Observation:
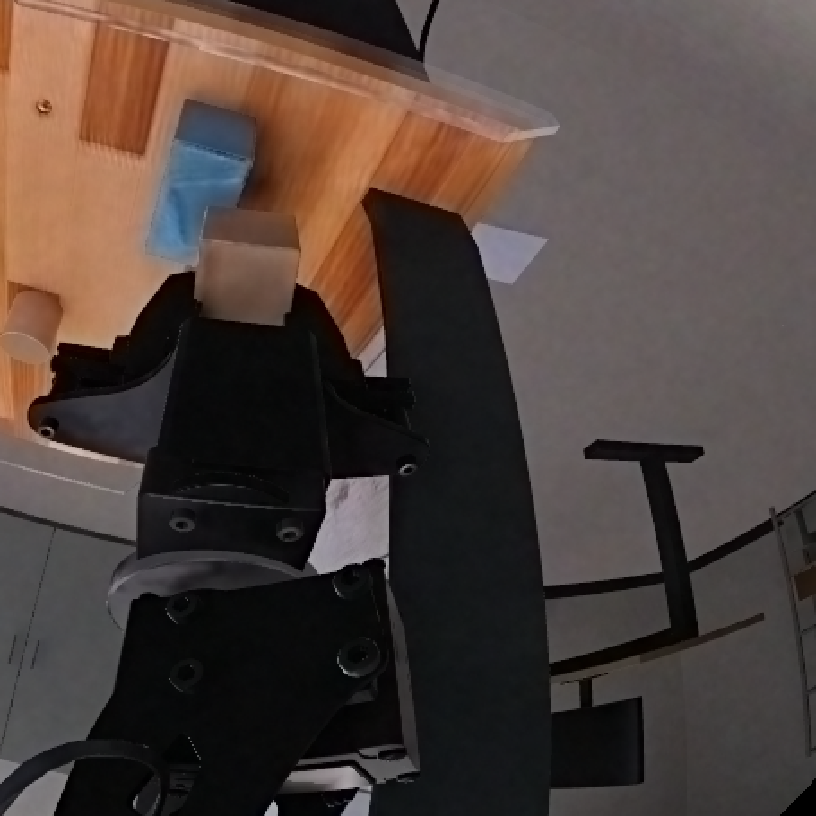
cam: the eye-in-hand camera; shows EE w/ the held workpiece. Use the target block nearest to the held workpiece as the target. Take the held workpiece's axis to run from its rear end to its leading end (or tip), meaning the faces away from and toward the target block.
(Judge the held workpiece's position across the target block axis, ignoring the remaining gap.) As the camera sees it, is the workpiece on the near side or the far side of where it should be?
the far side
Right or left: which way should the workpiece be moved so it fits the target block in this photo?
left
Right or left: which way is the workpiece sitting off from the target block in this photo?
right
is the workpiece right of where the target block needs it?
yes
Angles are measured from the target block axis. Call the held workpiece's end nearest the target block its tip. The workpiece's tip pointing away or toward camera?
away
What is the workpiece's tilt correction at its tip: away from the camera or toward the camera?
The tip needs 22° toward the camera.
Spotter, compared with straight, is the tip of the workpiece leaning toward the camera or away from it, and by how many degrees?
Away from the camera, 22°
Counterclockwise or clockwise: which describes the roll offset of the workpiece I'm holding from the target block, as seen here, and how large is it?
Counterclockwise, 11°.
